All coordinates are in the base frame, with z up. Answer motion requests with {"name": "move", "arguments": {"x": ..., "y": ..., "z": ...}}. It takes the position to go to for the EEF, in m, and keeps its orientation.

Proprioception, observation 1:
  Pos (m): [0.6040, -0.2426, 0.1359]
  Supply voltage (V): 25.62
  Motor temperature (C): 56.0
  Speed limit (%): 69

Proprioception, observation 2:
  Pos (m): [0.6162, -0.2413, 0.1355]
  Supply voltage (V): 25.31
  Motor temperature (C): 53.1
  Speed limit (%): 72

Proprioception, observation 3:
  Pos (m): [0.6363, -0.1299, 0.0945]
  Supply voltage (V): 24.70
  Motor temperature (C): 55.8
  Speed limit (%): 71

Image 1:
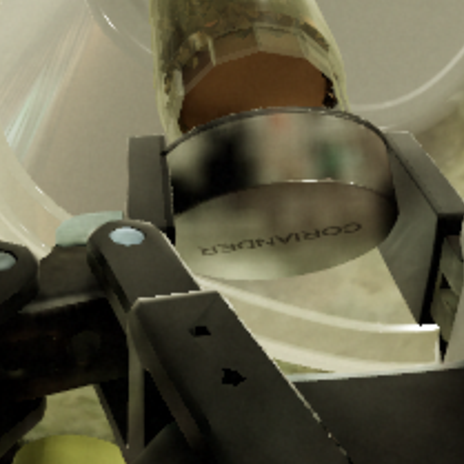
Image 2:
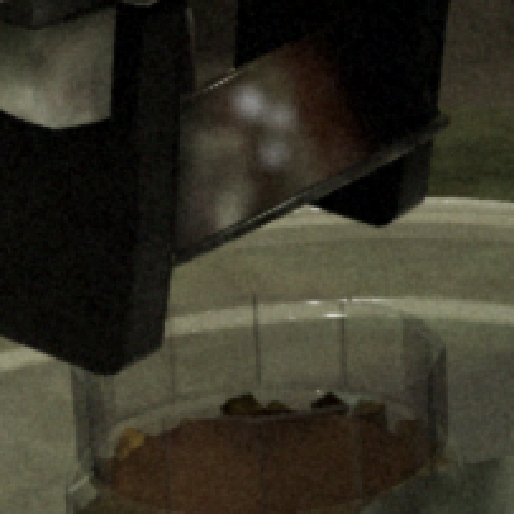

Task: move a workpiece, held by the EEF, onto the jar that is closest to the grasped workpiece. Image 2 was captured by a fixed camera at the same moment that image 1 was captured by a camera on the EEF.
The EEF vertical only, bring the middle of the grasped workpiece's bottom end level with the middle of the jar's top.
{"name": "move", "arguments": {"x": 0.6363, "y": -0.1299, "z": 0.0811}}

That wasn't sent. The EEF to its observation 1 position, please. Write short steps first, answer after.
Now at [0.6363, -0.1299, 0.0945]
Move by [-0.0323, -0.1127, 0.0414]
x: 0.6363 - 0.0323 = 0.6040
y: -0.1299 - 0.1127 = -0.2426
z: 0.0945 + 0.0414 = 0.1359
So: {"name": "move", "arguments": {"x": 0.6040, "y": -0.2426, "z": 0.1359}}
